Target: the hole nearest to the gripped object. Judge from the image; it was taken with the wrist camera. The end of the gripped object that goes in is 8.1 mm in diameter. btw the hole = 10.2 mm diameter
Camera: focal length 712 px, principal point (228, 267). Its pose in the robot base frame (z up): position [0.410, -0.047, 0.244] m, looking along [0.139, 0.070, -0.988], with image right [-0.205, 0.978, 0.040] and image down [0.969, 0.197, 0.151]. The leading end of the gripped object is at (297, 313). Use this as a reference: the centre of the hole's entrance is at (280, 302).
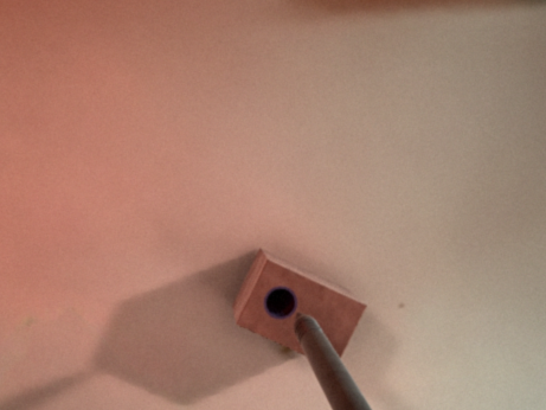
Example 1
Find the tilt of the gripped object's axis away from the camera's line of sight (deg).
19 deg

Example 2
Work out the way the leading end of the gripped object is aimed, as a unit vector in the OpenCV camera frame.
[-0.06, -0.22, 0.97]

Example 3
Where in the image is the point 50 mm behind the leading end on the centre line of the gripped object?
(325, 363)

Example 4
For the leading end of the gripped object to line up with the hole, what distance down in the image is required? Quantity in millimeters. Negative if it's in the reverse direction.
-2

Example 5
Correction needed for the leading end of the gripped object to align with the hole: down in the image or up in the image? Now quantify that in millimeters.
Up, 2 mm

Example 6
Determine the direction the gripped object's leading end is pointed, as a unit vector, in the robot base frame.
[-0.06, -0.04, -1.00]

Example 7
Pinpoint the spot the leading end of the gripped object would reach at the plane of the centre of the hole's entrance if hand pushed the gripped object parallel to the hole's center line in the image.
(294, 308)

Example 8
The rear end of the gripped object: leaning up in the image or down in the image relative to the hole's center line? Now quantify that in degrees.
Down, 4 deg

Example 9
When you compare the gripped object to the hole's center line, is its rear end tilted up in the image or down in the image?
Down

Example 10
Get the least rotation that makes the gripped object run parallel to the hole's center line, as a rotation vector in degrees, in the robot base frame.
[2, -4, 0]

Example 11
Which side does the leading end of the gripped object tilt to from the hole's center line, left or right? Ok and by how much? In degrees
Left, 1 deg

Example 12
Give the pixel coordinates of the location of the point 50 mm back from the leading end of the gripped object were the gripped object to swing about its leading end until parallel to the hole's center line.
(321, 351)

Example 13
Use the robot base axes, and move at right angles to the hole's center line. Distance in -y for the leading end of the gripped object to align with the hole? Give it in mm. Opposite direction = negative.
5

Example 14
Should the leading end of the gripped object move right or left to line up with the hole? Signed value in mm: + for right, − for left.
-5

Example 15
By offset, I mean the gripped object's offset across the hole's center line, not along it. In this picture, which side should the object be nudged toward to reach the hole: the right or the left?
It should be nudged toward the left.

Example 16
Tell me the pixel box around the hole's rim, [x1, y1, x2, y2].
[266, 288, 294, 316]

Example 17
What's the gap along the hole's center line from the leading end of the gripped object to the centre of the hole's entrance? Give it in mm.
Hard to tell when looking along the axis: about 0 to 11 mm. A look from the side would settle it.
